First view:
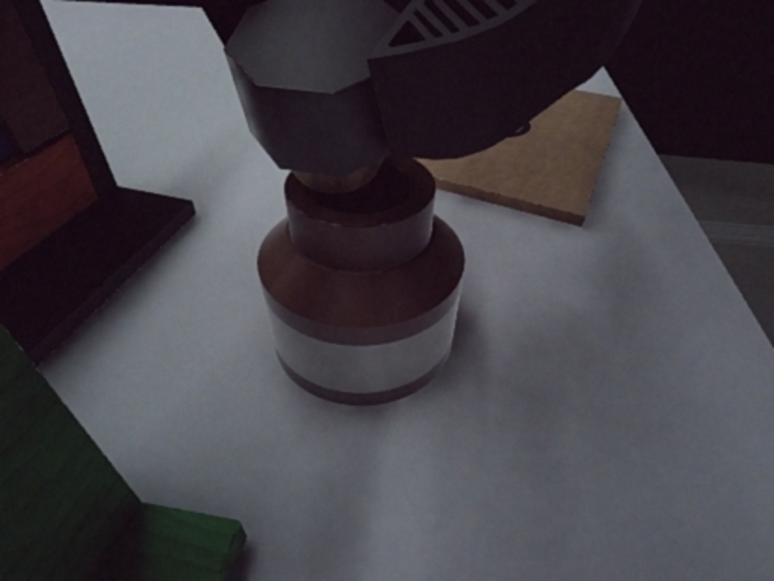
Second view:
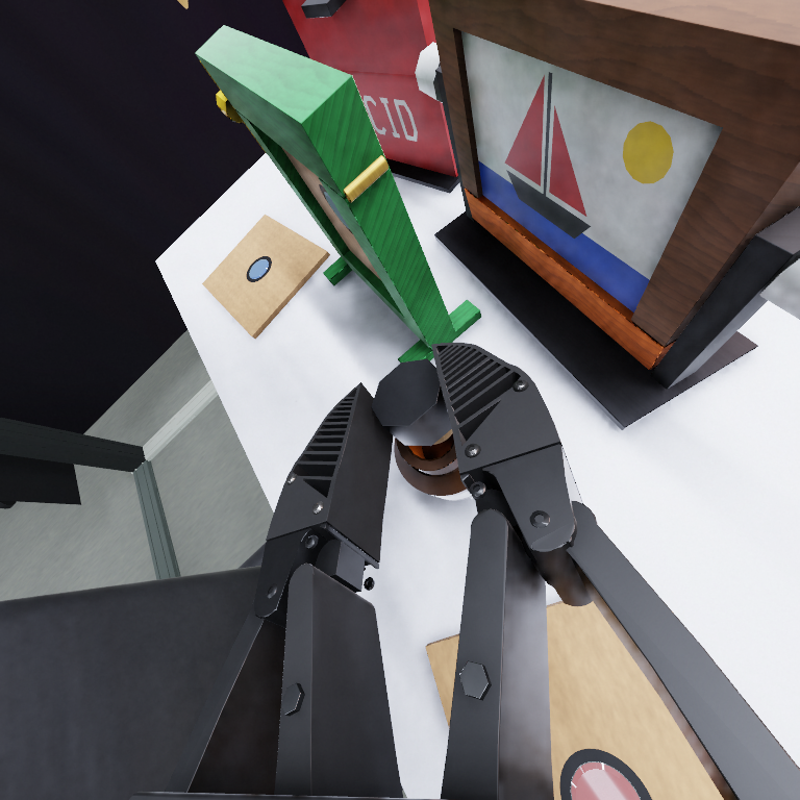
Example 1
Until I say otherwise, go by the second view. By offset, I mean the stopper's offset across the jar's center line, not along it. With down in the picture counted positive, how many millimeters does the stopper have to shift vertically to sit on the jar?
2.6 mm

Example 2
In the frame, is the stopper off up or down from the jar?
up

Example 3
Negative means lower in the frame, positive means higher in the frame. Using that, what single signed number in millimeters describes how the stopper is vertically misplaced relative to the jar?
+2.6 mm

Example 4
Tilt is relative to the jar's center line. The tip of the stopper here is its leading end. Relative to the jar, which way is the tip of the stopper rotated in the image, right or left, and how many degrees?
Right, 10 degrees

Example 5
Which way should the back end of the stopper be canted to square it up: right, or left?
It should be canted right.

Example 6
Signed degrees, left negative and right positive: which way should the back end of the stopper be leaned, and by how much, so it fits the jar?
+10°

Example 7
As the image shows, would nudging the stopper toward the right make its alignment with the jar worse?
Yes

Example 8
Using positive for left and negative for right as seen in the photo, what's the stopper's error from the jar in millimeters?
-4.6 mm

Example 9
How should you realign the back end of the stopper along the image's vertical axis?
Tilt it down

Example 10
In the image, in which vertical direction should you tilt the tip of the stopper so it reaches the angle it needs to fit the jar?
Up

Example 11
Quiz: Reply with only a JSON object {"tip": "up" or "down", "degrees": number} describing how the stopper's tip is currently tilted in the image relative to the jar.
{"tip": "down", "degrees": 12}
